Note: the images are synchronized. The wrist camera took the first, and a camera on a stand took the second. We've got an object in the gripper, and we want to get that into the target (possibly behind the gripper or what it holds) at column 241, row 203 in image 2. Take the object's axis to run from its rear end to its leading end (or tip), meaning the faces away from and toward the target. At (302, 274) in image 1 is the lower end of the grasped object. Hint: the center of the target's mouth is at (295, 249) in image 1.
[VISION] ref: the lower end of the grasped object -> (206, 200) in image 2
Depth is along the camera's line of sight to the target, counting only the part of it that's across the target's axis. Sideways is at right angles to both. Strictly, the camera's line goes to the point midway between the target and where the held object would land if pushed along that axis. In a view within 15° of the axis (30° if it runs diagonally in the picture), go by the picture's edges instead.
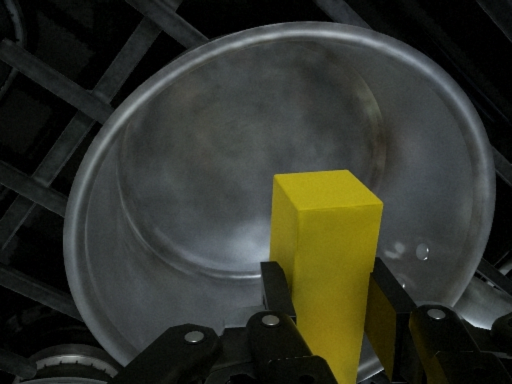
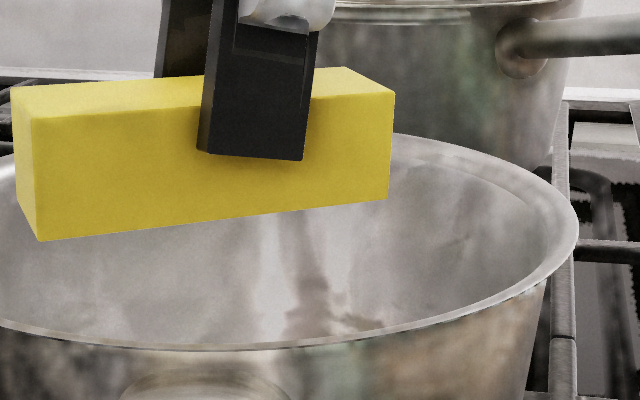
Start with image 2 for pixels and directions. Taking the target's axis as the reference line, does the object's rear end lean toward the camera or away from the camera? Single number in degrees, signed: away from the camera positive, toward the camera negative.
-3
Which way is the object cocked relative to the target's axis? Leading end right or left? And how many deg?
left, 2°
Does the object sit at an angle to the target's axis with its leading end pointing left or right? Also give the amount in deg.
left, 2°
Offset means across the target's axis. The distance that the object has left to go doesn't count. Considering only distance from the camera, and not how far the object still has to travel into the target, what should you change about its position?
Move it farther from the camera
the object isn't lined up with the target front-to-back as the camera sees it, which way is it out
forward, toward the camera
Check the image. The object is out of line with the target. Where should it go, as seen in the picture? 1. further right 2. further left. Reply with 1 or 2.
1
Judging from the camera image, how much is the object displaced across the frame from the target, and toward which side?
8 mm toward the left
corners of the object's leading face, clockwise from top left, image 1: (273, 173), (348, 168), (326, 355), (263, 365)
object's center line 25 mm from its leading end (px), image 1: (327, 318)
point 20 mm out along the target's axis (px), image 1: (311, 282)
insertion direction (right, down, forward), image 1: [-0.18, -0.44, 0.88]
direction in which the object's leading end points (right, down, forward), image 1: [-0.24, -0.41, 0.88]
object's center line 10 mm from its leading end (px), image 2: (207, 158)
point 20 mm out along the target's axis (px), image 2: (239, 120)
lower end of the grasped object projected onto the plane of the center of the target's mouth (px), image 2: (207, 211)
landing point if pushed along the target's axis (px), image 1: (300, 270)
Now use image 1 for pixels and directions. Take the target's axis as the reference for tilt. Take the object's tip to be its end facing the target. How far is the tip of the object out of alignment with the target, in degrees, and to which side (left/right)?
4 degrees, left
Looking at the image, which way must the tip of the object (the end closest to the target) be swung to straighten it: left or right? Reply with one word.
right
